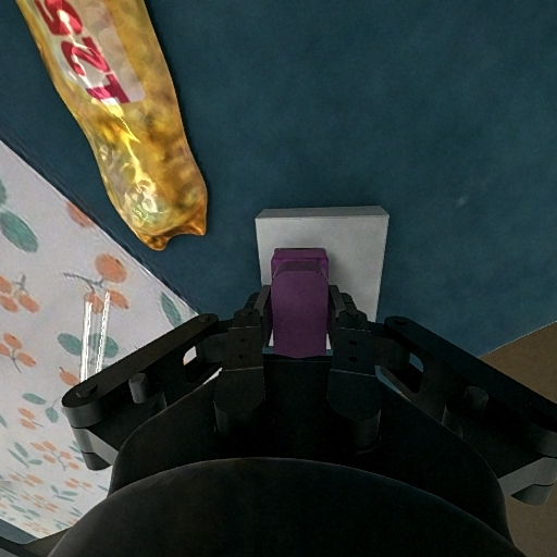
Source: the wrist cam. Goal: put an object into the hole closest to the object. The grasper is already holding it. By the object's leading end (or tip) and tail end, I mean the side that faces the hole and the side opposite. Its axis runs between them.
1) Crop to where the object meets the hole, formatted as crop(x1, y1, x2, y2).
crop(240, 210, 410, 380)
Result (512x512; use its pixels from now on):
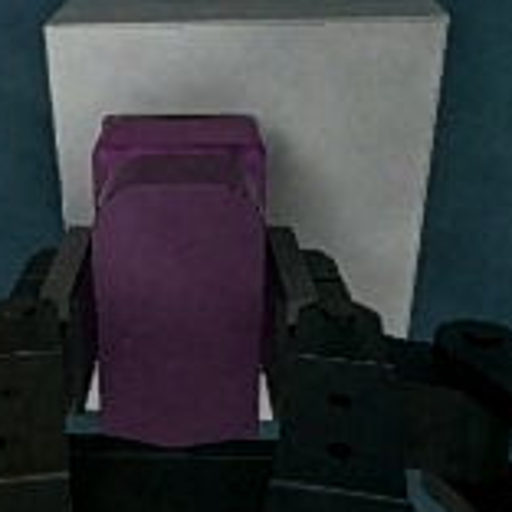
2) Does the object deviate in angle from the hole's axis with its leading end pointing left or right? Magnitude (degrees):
left, 4°
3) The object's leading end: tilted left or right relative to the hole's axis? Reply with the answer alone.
left
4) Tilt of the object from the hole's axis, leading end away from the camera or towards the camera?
away
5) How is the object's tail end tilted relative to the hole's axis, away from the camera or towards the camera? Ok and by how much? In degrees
towards, 8°
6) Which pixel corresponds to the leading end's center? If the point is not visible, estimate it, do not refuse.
[179, 262]
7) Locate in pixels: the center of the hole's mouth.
[182, 250]
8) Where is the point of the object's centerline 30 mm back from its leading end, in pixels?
[178, 329]
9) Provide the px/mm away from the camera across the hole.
3.9
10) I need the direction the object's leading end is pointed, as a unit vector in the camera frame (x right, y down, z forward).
[0.08, -0.33, 0.94]
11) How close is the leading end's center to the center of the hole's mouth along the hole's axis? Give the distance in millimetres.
5.2 mm
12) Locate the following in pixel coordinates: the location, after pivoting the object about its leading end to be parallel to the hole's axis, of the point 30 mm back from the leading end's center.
[165, 347]
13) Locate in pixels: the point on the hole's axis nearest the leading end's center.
[180, 262]
